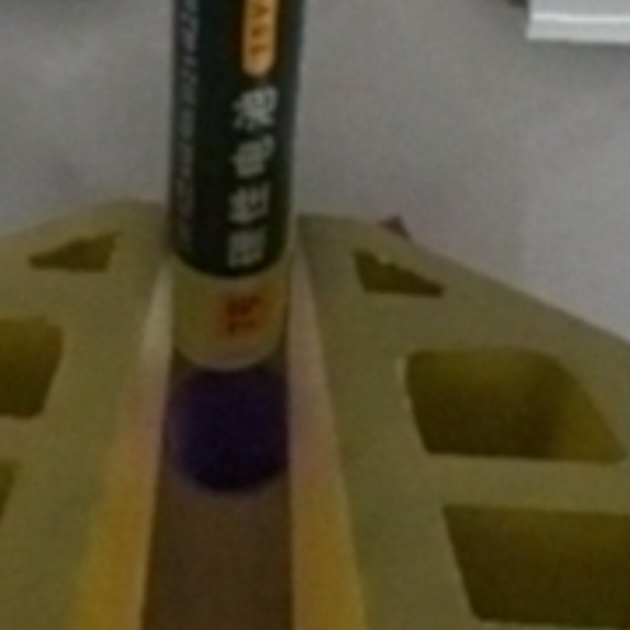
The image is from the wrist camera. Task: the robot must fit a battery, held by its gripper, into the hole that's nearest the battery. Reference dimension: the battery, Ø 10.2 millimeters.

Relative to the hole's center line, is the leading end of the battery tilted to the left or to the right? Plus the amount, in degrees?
left, 6.7°
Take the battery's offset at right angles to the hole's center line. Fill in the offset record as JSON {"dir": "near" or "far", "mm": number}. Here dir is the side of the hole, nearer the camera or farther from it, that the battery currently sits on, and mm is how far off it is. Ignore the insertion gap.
{"dir": "near", "mm": 1.8}
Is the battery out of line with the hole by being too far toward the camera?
Yes
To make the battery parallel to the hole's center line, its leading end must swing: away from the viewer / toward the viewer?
away
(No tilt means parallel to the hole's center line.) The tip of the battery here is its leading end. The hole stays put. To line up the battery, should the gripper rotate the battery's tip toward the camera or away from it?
Rotate the tip 3.6° away from the camera.
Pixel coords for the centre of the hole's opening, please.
(232,423)
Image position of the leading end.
(223,328)
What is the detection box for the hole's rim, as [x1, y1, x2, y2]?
[168, 362, 296, 490]
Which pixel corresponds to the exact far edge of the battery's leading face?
(217,281)
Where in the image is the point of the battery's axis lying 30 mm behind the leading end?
(236,41)
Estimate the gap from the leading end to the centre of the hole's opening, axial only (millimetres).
16.3 mm
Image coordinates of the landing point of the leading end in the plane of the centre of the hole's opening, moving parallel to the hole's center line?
(237,441)
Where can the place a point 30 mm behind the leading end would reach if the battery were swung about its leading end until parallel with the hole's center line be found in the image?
(191,62)
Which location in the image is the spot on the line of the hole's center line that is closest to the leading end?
(218,310)
